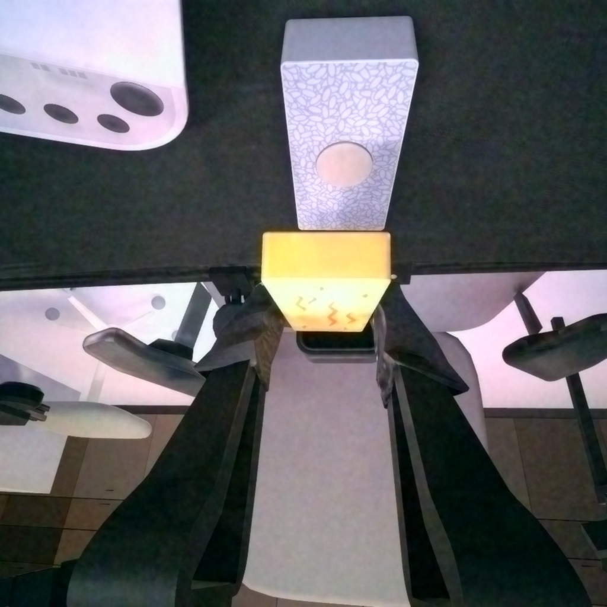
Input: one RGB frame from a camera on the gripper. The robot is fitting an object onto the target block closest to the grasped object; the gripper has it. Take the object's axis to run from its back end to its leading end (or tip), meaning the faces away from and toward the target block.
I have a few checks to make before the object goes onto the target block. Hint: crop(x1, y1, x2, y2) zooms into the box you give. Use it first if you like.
crop(170, 90, 530, 450)
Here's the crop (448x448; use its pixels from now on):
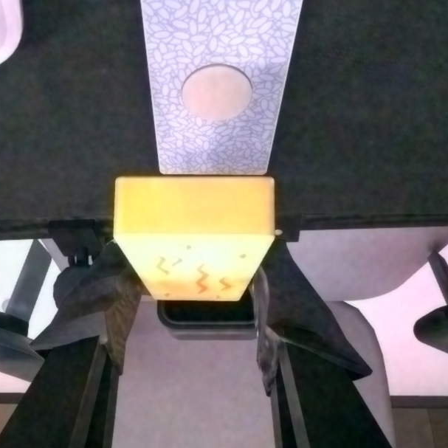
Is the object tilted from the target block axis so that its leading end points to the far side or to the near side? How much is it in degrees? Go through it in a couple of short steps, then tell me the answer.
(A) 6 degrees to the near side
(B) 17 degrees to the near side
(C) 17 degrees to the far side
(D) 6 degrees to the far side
Leading end at (195, 233)
10 mm back along its center line: (194, 276)
If it were straight, that would be at (194, 272)
The difference has a component of 6.4 px to the far side
At about 2.11 px/mm, that's 6.4 / 2.11 = 3.0 mm
Its back end leans asin(3.0 / 10) = 17° that way, so its leading end points to the near side
Answer: B
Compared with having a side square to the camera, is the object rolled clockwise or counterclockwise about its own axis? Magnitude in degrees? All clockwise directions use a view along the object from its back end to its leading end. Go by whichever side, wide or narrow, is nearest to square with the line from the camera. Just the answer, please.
1 degree counterclockwise
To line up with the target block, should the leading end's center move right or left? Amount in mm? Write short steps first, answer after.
Leading end at (195, 233), target block at (216, 95)
Gap along the axis ≈ 43.5 mm
Pushed straight on, it lands at (198, 95)
Its miss has a component of 18.3 px left
Scale that way ≈ 3.75 px/mm
Offset = 18.3 / 3.75 = 4.9 mm
Answer: 4.9 mm right
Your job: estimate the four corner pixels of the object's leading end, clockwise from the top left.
(112, 171), (276, 171), (239, 265), (154, 264)
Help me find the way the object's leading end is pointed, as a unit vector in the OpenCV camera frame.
[0.02, -0.98, 0.19]
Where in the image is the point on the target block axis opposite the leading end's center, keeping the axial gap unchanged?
(217, 233)
